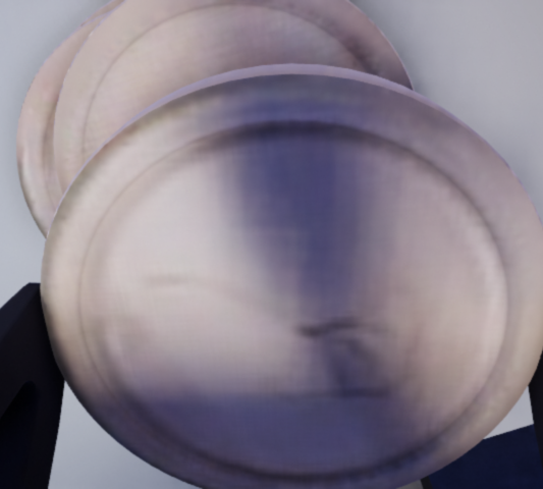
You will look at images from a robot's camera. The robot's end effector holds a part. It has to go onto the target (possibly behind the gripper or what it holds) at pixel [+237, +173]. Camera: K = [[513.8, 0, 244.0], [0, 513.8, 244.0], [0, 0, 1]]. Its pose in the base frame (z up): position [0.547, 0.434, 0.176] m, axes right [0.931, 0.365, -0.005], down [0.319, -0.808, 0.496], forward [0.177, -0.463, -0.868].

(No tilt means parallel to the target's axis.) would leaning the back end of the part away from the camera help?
yes

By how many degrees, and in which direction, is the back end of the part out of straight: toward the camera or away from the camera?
4°, toward the camera

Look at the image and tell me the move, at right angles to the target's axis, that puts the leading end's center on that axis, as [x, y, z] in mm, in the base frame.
[-12.3, 7.2, 0.0]

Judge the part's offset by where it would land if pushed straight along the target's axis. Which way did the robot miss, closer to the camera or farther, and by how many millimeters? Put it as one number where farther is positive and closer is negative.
+12 mm

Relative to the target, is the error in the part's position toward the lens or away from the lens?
Away from the lens

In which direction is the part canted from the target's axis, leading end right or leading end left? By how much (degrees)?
4° right

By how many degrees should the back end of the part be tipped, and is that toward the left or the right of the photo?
4°, toward the right.

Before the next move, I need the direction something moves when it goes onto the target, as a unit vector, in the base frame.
[0.00, 0.00, -1.00]

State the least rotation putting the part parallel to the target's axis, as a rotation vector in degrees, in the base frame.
[2, 5, 0]

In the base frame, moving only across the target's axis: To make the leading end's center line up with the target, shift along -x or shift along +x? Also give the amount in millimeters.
12 mm -x

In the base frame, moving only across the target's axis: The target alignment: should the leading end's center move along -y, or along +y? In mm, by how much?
7 mm +y

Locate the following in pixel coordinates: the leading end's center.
(286, 305)

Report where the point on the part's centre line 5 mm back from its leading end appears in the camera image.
(286, 322)

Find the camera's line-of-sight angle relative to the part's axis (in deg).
33

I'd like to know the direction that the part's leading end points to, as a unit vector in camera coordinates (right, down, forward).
[0.07, -0.44, 0.90]

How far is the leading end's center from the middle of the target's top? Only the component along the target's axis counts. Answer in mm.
32 mm

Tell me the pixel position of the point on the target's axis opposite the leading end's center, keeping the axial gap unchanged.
(234, 248)

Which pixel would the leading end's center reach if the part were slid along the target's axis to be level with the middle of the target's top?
(277, 220)

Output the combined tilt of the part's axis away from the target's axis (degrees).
5
